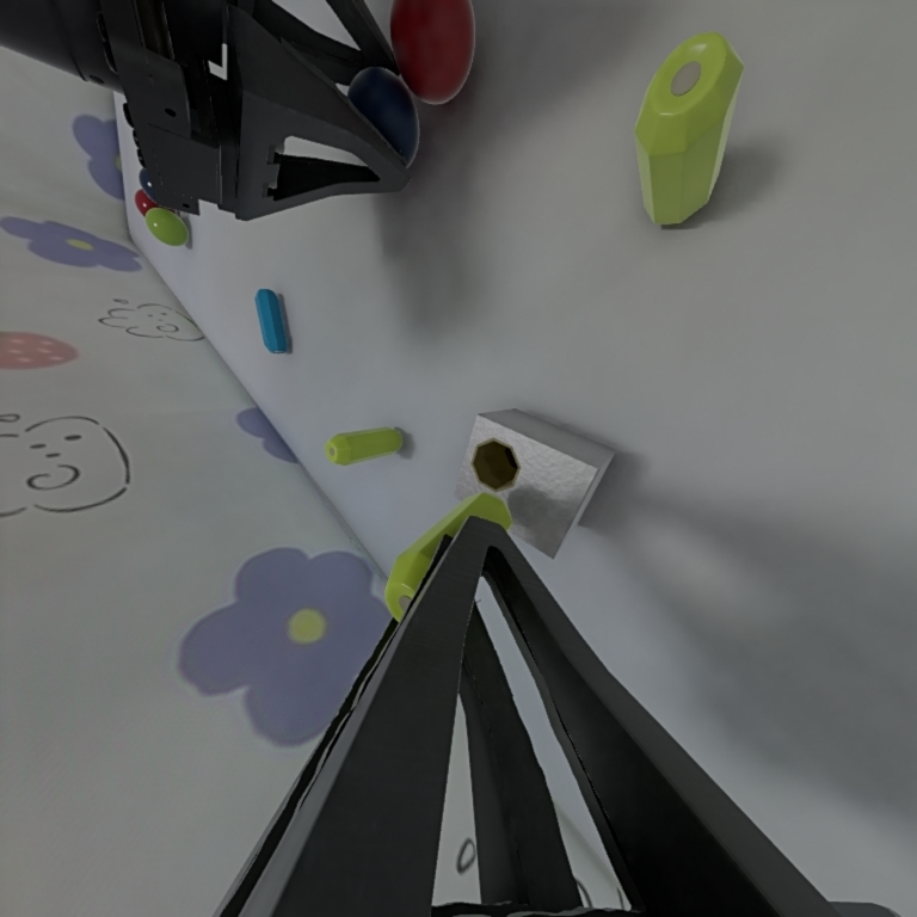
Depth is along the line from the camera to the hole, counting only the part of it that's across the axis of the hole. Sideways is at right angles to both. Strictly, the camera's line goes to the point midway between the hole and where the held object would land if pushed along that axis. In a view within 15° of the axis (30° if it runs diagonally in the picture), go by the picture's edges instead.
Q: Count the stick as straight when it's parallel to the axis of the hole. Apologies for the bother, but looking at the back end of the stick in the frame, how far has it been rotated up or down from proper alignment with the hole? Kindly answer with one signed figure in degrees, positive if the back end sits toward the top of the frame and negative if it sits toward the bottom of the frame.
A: -7°
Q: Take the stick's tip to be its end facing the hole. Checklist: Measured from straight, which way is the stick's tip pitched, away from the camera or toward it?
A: The tip is pitched 3° away from the camera.
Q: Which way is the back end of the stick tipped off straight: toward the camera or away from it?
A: The back end is tipped toward the camera.
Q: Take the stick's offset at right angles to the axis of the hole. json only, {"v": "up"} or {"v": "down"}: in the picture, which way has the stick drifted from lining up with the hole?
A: {"v": "down"}
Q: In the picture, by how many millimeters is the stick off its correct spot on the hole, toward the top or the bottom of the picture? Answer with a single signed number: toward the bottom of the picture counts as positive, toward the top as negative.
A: +15 mm
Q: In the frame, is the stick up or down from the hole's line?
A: It's down from the line in the frame.
